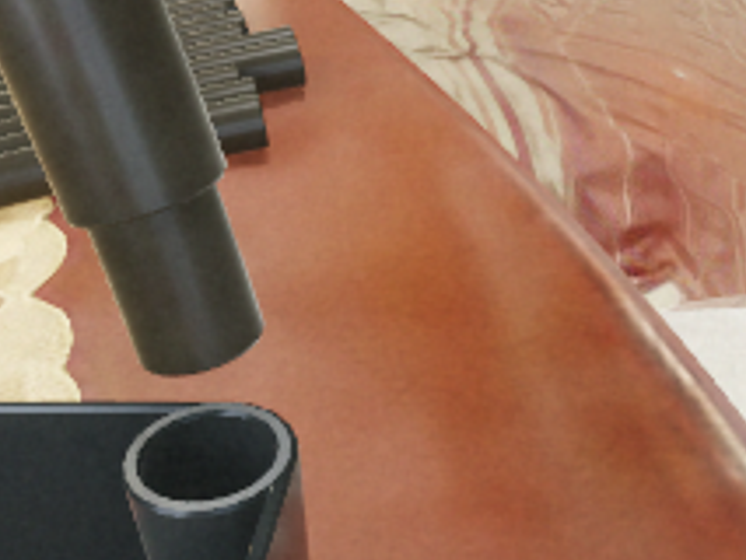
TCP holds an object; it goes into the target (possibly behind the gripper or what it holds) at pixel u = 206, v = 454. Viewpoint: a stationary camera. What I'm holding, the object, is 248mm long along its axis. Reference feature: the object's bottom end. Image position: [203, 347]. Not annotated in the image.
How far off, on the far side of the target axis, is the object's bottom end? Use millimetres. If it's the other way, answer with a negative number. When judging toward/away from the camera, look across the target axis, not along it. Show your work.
Lower end at [203, 347], target at [206, 454]
Gap along the axis ≈ 7.0 mm
Pushed straight in, it lands at [215, 401]
Its miss has a component of 49.2 px away from the camera
Scale that way ≈ 5.71 px/mm
Offset = 49.2 / 5.71 = 8.6 mm
Answer: 8.6
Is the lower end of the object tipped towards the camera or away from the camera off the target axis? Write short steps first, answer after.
If it were straight, the object would be seen about 58° from end-on
It's seen about 68° from end-on
Its upper end leans 68 - 58 = 10° away from the camera, so its lower end points towards the camera
Answer: Towards
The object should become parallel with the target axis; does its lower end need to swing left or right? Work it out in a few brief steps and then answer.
Lower end at [203, 347]
30 mm back along its center line: [97, 72]
If it were straight, that would be at [132, 73]
The difference has a component of 33.4 px left
At about 10.81 px/mm, that's 33.4 / 10.81 = 3.1 mm
Its upper end leans asin(3.1 / 30) = 6° that way, so its lower end points right
Answer: Left
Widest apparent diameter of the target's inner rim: 137 px
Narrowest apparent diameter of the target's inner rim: 85 px
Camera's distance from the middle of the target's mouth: 11.1 cm
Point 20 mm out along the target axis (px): [164, 281]
